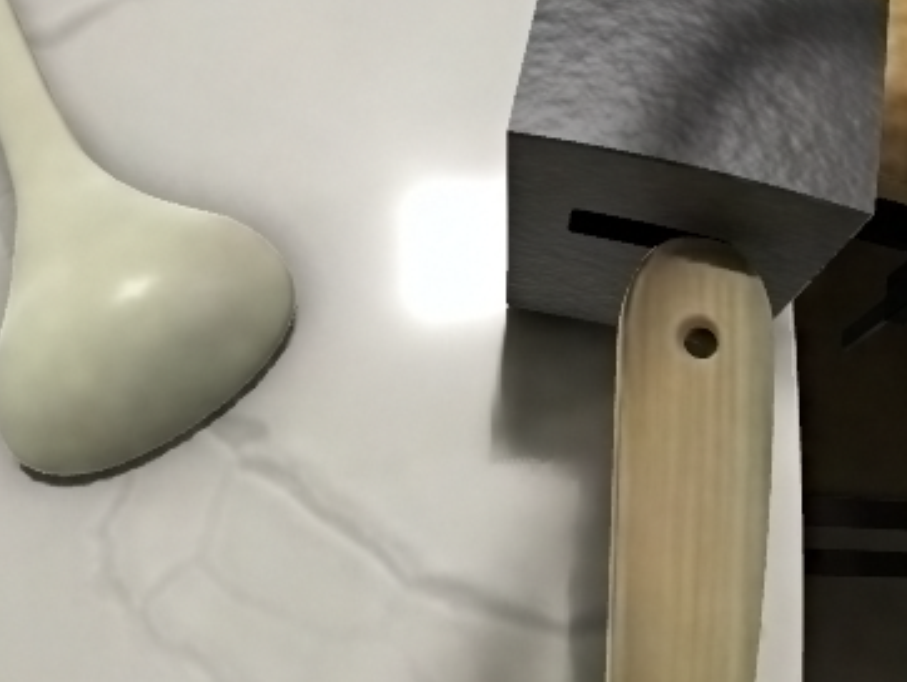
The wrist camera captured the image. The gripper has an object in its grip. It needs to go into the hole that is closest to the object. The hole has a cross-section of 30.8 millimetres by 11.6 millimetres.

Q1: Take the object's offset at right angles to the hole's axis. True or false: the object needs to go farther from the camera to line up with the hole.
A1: True
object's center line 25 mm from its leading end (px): (694, 369)
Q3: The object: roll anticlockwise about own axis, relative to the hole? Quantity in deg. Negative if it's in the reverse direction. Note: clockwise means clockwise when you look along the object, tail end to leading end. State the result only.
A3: -1
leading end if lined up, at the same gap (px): (647, 246)
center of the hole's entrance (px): (649, 235)
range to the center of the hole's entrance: 18.7 cm
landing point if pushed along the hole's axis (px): (701, 231)
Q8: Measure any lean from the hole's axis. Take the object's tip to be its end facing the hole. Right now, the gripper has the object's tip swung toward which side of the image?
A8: Left
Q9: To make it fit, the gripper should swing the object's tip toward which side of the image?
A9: Right
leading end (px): (699, 243)
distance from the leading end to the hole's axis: 11 mm
